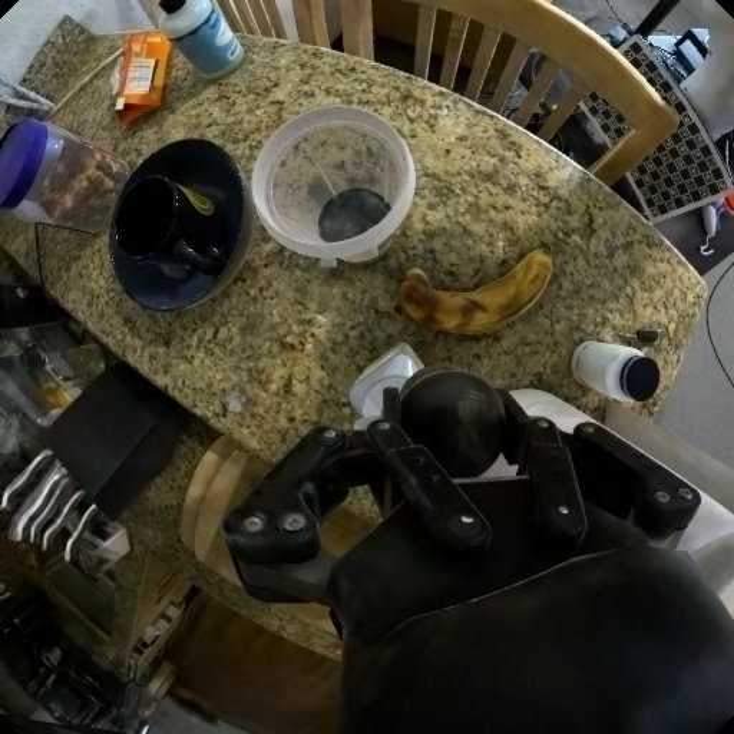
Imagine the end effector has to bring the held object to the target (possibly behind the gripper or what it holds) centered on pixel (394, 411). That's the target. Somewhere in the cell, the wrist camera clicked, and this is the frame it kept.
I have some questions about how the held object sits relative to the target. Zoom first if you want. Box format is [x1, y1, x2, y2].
[310, 270, 530, 490]
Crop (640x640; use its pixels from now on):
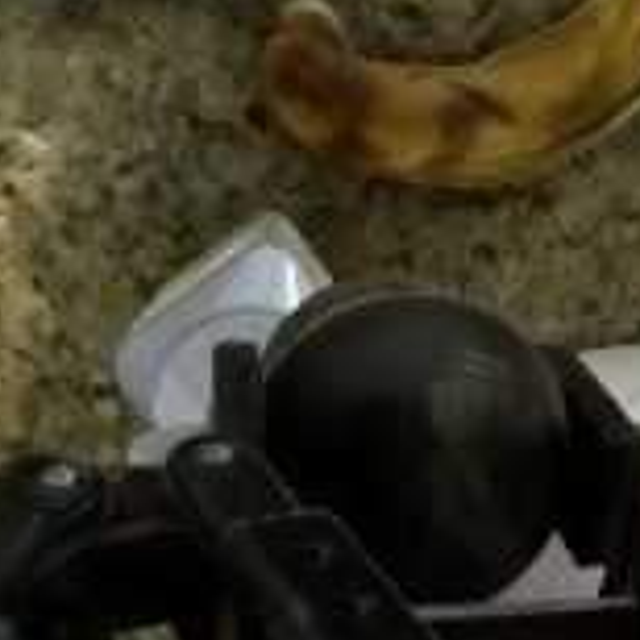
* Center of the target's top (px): [246, 412]
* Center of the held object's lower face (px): [379, 401]
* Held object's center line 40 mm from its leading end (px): [424, 493]
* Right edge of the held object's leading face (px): [504, 398]
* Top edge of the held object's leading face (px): [386, 272]
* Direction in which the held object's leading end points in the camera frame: [0.03, -0.22, 0.97]
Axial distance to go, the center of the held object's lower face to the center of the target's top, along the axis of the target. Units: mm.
Hard to tell at this size: roughly 22 to 45 mm. A closer look would help.
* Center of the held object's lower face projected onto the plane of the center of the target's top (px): [361, 357]
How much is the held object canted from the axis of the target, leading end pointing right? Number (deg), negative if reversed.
-4
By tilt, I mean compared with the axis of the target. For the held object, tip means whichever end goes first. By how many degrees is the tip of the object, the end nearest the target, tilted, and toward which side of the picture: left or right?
4° to the left
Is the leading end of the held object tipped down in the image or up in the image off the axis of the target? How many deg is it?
Up, 5 deg
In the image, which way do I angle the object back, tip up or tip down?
Tip down
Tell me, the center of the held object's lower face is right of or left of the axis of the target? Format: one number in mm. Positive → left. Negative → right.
-24.6
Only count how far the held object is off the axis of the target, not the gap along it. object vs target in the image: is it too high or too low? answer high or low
high
